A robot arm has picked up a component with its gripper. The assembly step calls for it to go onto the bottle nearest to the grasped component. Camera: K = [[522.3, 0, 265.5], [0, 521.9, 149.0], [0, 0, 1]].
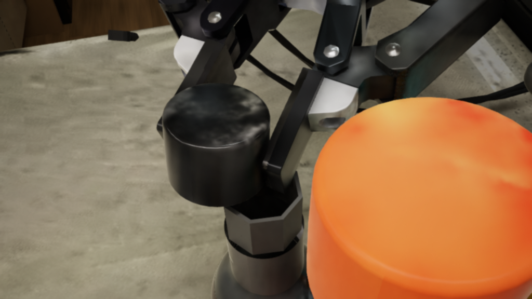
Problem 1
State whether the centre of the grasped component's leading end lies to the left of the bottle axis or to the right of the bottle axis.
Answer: Left

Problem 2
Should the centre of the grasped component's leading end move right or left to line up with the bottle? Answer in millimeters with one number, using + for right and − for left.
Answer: 13.7

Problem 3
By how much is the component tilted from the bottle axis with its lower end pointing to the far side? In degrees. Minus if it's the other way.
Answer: -7.1

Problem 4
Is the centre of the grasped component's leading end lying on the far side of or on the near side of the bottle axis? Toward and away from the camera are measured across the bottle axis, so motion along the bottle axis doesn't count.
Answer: Far side

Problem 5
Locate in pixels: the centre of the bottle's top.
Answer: (261, 188)

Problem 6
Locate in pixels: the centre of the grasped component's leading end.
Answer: (218, 170)

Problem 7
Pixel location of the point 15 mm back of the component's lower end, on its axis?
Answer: (217, 135)

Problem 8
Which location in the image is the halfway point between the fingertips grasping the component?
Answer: (220, 163)

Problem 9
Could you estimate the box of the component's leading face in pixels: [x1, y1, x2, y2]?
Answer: [167, 137, 267, 208]

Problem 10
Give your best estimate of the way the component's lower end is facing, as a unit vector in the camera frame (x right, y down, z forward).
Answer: [-0.05, 0.74, 0.67]

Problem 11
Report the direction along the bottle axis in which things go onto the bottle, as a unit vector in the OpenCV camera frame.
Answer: [0.03, 0.65, 0.76]

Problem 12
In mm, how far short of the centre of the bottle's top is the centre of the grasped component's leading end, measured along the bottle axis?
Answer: 7.8 mm

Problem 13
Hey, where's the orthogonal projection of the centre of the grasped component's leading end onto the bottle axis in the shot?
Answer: (260, 174)

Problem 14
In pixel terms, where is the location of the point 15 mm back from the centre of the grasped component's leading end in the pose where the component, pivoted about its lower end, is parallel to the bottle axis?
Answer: (213, 140)

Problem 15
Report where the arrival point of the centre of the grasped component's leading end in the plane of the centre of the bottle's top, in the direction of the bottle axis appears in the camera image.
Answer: (220, 184)
